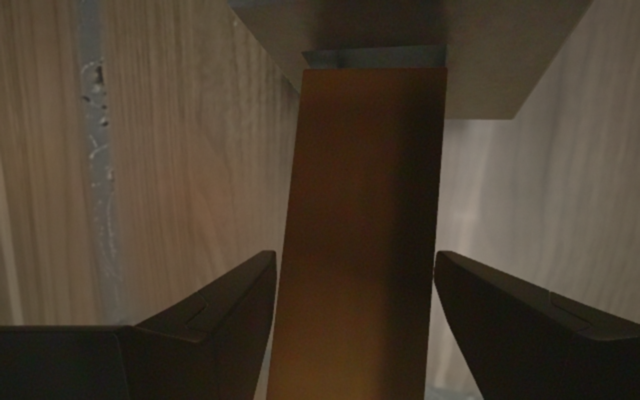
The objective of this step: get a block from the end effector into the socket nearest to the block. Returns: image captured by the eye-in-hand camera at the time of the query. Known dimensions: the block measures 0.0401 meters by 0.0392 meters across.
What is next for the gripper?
Roll the block 2° counterclockwise, as seen from its tail end. Then guide it straight in.
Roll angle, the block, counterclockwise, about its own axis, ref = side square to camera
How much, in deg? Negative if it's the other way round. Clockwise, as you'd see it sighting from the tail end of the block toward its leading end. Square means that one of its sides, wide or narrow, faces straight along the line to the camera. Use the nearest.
+7
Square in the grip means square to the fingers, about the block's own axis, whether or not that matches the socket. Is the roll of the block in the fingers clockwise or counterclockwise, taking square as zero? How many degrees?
counterclockwise, 15°
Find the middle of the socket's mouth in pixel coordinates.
(379, 80)
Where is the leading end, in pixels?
(377, 95)
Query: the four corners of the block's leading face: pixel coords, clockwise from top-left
(302, 67), (448, 65), (437, 116), (331, 115)
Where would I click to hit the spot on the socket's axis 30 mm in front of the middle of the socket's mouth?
(371, 170)
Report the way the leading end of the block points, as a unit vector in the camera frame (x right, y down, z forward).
[0.10, -0.99, 0.10]
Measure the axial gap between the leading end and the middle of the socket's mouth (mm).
5 mm
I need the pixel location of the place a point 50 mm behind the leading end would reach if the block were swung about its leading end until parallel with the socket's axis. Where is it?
(363, 247)
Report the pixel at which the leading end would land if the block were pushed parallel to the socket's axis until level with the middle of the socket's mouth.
(379, 81)
